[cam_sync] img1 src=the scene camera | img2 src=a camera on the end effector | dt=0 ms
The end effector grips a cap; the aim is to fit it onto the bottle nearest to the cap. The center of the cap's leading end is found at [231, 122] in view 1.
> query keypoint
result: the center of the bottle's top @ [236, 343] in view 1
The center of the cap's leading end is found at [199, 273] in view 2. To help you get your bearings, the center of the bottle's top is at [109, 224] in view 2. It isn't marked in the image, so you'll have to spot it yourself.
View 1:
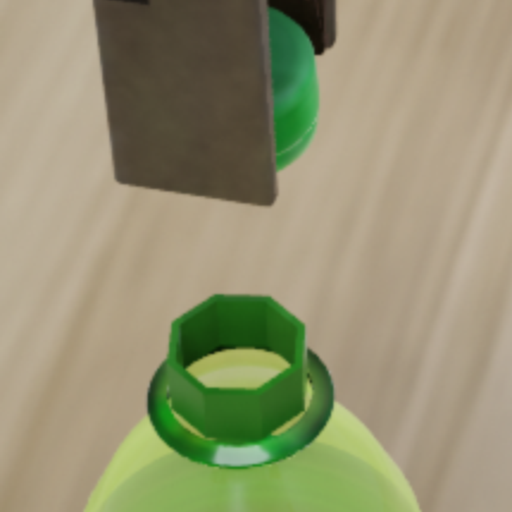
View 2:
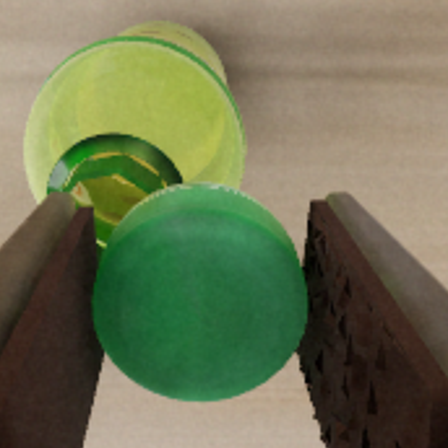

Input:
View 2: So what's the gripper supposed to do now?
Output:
Shift the cap 17 mm left and 8 mm away from the camera. Then slide it straight on.
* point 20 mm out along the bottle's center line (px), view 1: [231, 262]
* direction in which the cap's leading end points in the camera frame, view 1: [-0.03, 0.70, 0.72]
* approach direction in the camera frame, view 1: [-0.04, 0.69, 0.72]
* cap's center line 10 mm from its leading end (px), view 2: [200, 301]
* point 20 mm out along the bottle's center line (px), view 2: [95, 262]
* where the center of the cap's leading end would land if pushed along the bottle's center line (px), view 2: [199, 205]
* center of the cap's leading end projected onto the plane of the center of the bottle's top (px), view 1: [241, 262]
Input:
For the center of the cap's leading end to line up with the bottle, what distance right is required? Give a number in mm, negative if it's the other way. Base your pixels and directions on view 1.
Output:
-2
